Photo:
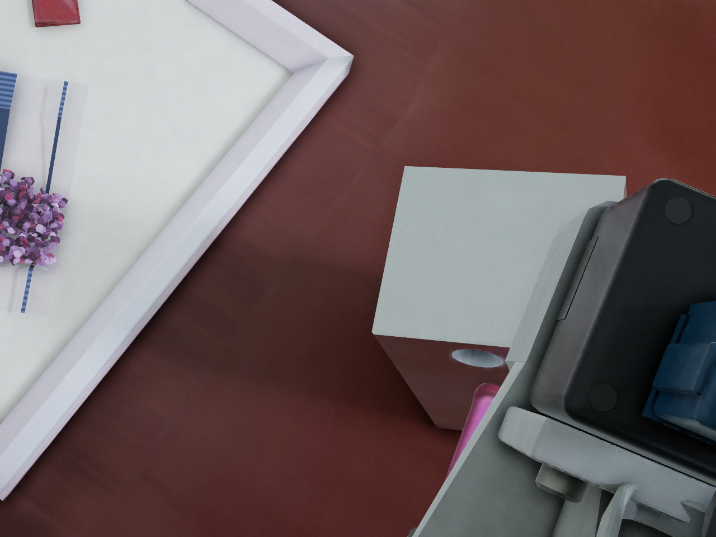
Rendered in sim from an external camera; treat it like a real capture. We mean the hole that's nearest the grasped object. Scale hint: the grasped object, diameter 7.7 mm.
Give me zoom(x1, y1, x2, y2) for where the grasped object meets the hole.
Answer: zoom(410, 310, 580, 480)
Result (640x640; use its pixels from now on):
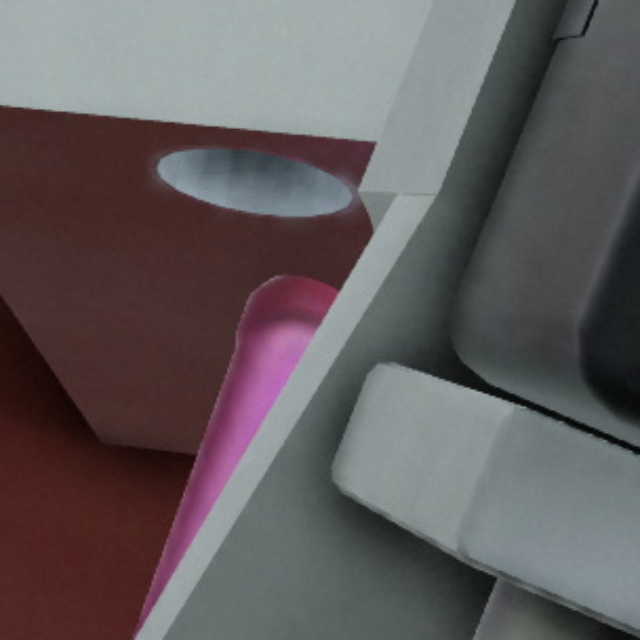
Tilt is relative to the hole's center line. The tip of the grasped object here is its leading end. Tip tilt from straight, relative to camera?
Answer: 7° away from the camera.
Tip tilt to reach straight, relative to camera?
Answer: 7° toward the camera.
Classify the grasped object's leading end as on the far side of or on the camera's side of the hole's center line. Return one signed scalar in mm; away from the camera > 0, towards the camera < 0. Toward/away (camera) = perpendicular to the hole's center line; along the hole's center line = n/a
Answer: 1.9
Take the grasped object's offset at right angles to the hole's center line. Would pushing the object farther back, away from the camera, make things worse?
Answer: Yes
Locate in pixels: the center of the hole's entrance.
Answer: (254,183)
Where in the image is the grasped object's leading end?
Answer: (311,297)
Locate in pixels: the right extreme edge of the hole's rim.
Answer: (352,199)
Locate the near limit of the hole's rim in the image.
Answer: (258,152)
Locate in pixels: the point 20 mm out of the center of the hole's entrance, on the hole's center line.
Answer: (208,474)
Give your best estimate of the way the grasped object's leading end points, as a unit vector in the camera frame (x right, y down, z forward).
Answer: [0.36, -0.82, 0.45]
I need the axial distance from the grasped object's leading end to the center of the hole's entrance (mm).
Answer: 6.6 mm
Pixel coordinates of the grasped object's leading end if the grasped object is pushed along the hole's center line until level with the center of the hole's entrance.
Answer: (325,203)
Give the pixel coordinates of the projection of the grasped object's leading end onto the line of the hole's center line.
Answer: (239,277)
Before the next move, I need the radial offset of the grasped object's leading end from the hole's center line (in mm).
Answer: 5.2 mm
